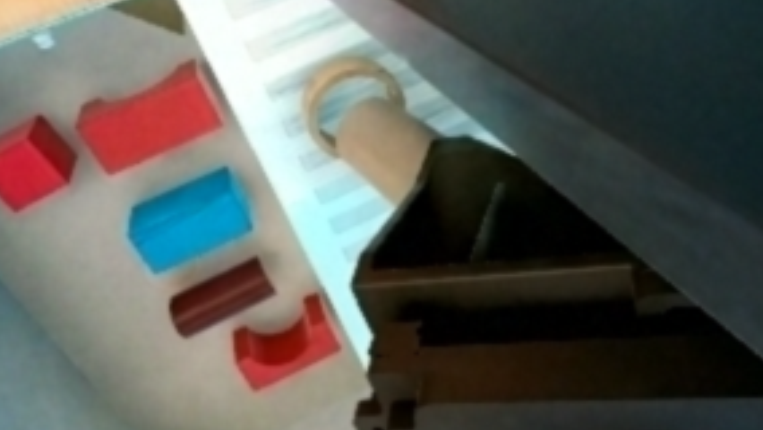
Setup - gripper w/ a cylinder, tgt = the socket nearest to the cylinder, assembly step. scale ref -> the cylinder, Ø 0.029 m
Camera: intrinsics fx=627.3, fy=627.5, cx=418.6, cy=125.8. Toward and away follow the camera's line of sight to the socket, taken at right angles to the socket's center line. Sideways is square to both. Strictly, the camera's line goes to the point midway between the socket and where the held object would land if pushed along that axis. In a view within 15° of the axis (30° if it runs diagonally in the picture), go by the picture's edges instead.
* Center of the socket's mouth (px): (358, 115)
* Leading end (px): (370, 133)
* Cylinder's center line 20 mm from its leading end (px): (396, 152)
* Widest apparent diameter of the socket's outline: 82 px
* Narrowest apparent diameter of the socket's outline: 73 px
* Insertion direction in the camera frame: [-0.32, -0.41, 0.85]
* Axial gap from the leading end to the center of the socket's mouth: 14 mm
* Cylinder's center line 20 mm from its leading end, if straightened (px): (384, 156)
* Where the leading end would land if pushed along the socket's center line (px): (361, 118)
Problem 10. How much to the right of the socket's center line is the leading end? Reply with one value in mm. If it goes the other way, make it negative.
0
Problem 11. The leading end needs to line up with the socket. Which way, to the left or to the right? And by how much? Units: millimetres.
0 mm
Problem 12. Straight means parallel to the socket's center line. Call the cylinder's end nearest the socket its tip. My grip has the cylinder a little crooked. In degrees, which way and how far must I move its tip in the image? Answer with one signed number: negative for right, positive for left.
-11.8°
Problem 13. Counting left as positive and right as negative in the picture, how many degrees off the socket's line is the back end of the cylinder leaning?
-11.8°
